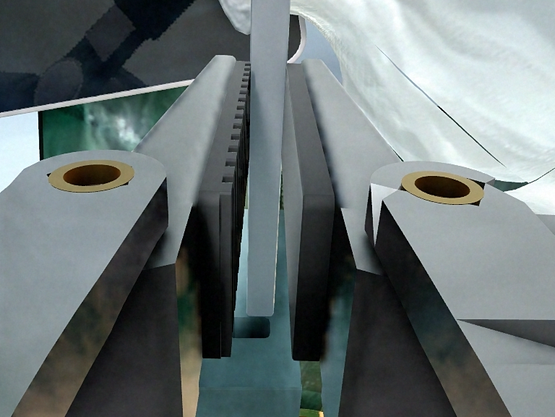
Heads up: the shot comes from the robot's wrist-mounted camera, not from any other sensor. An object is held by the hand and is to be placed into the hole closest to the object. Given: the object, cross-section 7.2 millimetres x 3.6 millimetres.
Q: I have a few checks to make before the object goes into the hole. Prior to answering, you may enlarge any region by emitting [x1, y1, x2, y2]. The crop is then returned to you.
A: [180, 230, 320, 370]
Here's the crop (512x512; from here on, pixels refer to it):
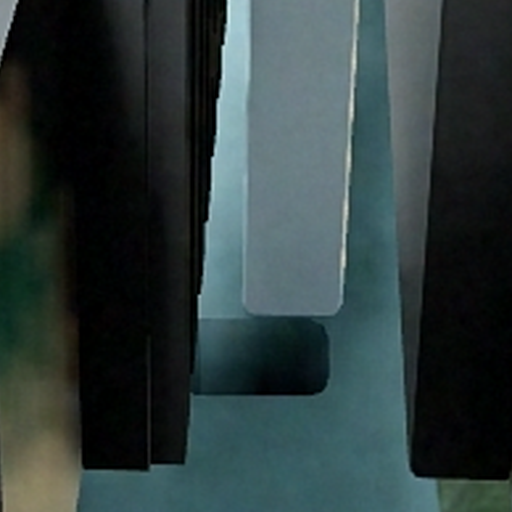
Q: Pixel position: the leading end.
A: [292, 302]
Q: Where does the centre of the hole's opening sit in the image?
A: [254, 356]
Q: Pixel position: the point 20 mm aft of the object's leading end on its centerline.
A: [299, 85]
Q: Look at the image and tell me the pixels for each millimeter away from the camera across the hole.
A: 10.5
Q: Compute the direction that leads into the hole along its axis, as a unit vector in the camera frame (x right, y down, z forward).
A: [-0.05, 0.81, 0.58]
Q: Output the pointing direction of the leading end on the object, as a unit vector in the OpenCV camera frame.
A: [-0.04, 0.83, 0.56]
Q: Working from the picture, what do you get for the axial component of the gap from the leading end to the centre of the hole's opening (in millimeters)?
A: 3.6 mm
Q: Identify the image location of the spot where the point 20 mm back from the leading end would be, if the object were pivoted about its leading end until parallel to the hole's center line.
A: [300, 91]
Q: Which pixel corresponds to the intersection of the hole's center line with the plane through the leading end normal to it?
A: [255, 321]
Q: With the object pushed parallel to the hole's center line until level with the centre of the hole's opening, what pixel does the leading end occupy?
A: [290, 336]
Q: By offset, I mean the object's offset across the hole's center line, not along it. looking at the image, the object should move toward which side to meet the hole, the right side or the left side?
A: the left side
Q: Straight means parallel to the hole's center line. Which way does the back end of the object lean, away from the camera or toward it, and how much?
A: Away from the camera, 2 degrees.
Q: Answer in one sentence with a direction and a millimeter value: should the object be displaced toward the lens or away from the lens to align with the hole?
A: It should be displaced 2.0 mm toward the lens.
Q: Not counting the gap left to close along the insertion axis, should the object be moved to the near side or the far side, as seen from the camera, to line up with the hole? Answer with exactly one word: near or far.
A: near
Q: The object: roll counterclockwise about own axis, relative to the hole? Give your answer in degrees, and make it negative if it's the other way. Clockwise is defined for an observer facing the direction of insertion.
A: -1
